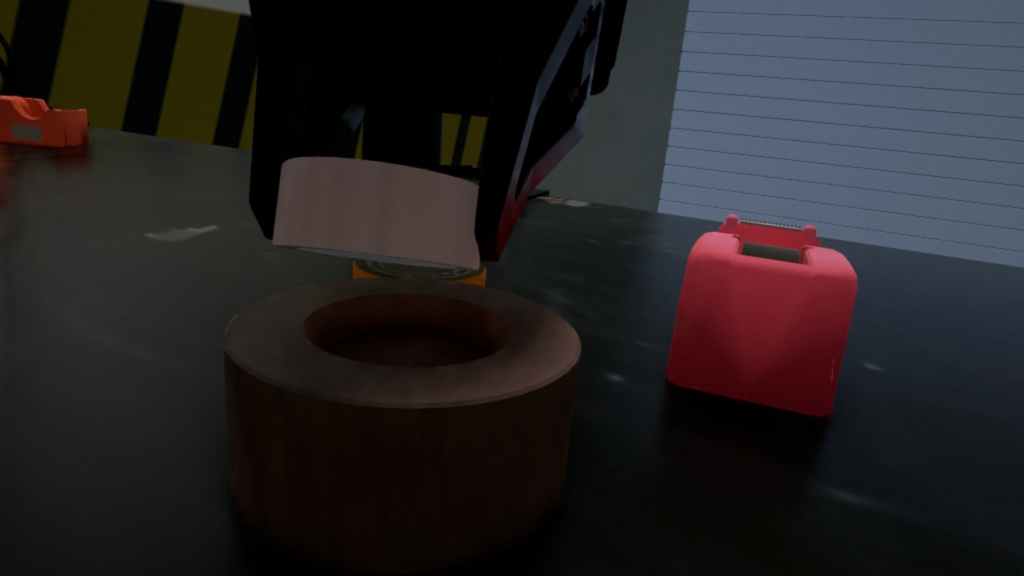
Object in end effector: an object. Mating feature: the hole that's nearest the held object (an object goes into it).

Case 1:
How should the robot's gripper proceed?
Swing the object's top 5° to the left and 17° toward the viewer, pivoting on its bottom. Shift the object 7.4 mm to the right and 2.4 mm toward the viewer. Then slide it straight in.
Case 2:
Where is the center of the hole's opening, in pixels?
[410, 325]
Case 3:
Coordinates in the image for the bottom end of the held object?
[378, 258]
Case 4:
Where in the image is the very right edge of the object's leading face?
[477, 270]
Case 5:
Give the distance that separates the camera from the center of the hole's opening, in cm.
14.9 cm
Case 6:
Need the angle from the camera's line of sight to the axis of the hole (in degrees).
69
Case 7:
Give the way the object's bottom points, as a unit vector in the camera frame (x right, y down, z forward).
[-0.11, 0.99, -0.01]
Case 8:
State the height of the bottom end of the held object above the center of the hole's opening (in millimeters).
14.4
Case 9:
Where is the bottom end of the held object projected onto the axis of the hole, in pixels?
[412, 262]
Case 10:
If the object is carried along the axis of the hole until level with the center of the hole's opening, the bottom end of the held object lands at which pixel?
[376, 320]
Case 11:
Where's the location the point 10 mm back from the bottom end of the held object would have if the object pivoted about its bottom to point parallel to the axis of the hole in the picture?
[379, 213]
